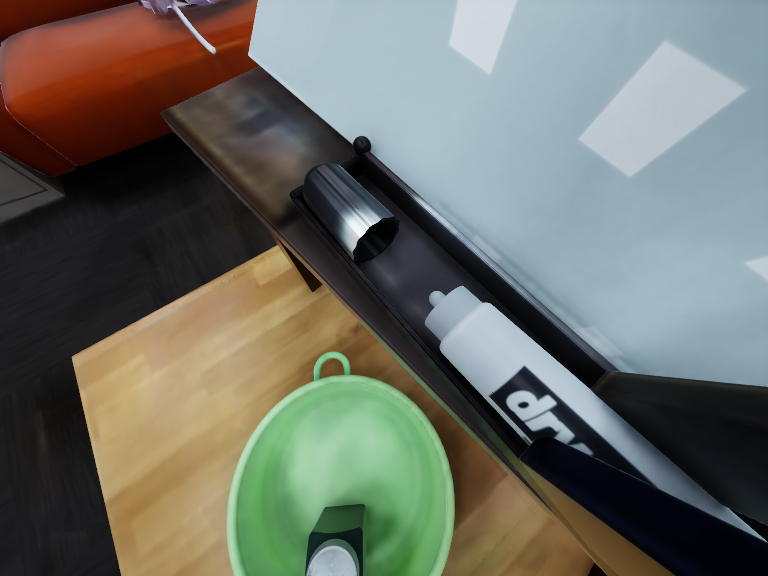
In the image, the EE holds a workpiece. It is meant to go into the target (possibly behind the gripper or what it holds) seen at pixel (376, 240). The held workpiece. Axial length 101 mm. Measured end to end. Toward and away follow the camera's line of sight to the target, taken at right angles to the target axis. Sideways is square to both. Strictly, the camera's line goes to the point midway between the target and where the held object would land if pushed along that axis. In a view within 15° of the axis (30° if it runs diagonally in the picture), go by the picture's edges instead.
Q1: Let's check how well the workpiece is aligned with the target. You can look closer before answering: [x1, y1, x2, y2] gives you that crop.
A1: [350, 130, 680, 460]
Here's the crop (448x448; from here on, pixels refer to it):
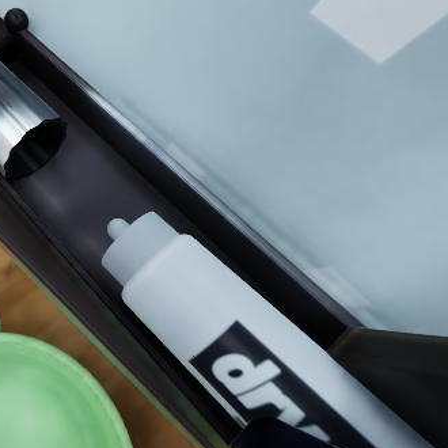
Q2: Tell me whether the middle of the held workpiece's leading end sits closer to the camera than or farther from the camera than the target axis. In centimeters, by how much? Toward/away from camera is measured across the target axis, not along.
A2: closer, 0.1 cm
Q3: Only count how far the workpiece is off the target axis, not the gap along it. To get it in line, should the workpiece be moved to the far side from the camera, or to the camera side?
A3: To the far side from the camera, 1 mm.
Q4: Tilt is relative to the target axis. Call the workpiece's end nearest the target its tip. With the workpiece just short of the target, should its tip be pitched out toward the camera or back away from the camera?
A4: Out toward the camera
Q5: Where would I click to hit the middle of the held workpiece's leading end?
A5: [110, 221]
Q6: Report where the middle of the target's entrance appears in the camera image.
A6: [36, 150]
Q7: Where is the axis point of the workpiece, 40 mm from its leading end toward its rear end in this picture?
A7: [289, 392]
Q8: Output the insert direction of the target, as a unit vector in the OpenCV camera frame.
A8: [-0.63, -0.71, 0.31]
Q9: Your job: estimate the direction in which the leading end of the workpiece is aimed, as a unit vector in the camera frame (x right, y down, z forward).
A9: [-0.63, -0.66, 0.41]
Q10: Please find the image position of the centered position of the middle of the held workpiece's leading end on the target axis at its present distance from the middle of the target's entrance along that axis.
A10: [107, 225]
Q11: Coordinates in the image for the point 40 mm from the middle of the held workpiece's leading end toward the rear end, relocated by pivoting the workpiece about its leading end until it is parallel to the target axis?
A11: [274, 392]
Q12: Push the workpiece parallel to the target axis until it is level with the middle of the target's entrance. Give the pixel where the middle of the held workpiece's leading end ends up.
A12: [37, 145]
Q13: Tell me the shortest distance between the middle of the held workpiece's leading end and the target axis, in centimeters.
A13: 0.2 cm
